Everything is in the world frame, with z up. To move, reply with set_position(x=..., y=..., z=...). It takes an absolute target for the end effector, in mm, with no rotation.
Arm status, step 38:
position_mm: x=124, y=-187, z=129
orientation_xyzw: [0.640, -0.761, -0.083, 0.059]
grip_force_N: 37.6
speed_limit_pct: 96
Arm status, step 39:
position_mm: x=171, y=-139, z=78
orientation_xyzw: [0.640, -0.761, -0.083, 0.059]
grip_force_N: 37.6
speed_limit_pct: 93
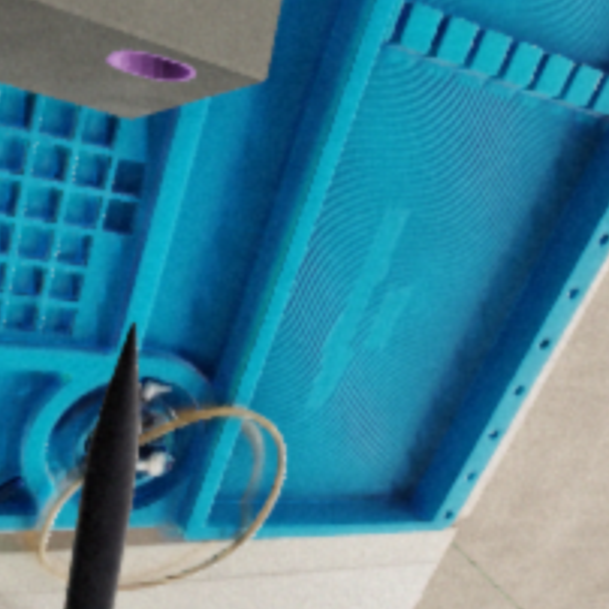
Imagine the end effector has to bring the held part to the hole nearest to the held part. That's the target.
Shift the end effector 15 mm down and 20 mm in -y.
set_position(x=171, y=-159, z=63)

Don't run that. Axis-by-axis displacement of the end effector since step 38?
x=47, y=48, z=-51
